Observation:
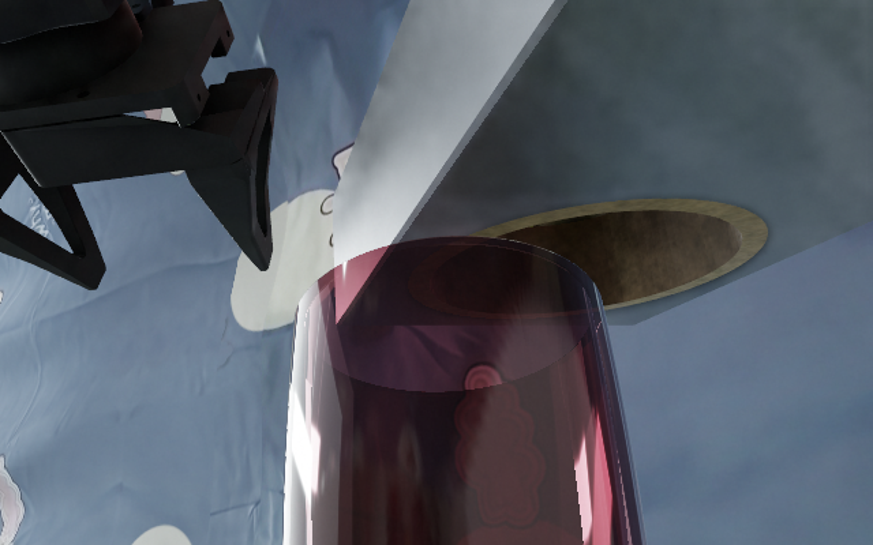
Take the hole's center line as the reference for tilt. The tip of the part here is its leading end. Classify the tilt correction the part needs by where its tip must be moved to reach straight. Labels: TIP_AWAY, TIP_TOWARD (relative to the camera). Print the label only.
TIP_TOWARD
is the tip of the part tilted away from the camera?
yes
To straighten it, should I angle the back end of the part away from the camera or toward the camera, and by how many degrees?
Away from the camera, 16.9 degrees
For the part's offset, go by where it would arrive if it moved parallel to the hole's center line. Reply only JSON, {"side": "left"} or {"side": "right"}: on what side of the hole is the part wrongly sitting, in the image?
{"side": "left"}
